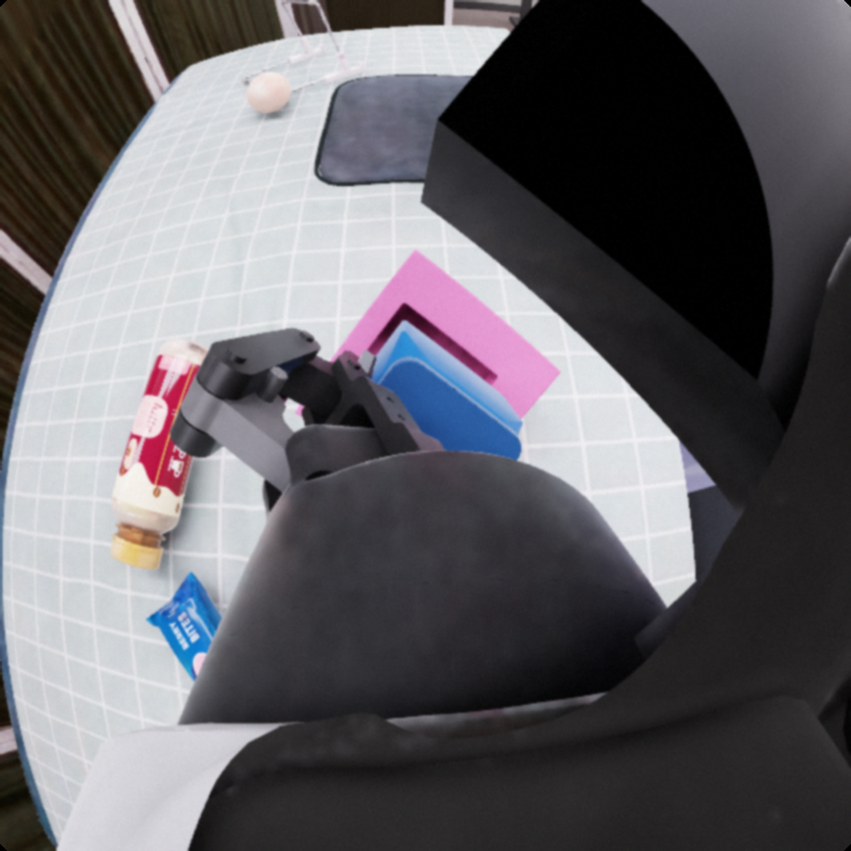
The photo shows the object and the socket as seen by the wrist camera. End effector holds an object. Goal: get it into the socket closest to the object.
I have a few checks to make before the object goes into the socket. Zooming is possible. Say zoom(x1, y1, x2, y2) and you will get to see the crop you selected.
zoom(270, 270, 600, 600)
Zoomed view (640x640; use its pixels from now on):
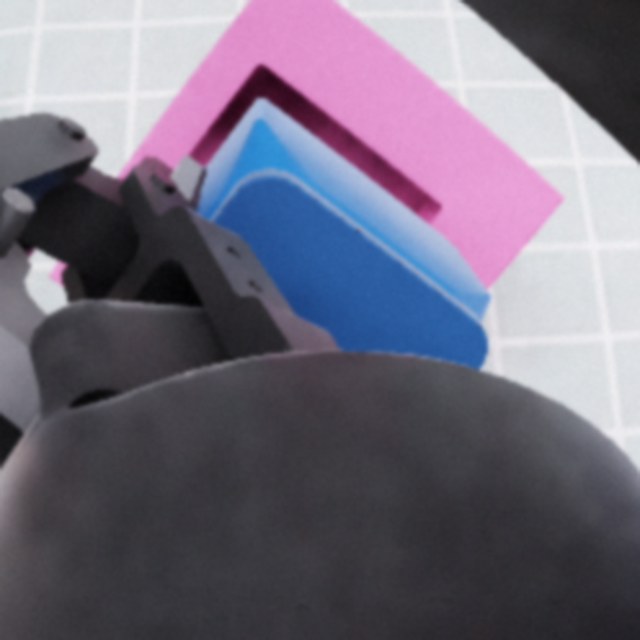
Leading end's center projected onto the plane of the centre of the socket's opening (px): [280, 241]
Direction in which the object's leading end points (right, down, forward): [-0.04, -0.36, 0.93]
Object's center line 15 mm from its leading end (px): [285, 287]
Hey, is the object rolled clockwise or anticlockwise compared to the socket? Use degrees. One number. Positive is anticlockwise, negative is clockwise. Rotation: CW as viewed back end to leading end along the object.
0.6
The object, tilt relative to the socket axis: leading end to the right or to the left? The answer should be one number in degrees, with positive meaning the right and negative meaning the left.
1.5
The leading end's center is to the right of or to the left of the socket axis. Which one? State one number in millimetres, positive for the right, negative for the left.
-0.9
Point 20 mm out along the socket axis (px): [285, 248]
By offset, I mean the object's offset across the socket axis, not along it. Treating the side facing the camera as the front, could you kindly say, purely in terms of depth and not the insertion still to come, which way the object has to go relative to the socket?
Toward the front
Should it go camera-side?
Yes.
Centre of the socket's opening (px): [281, 227]
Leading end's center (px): [284, 267]
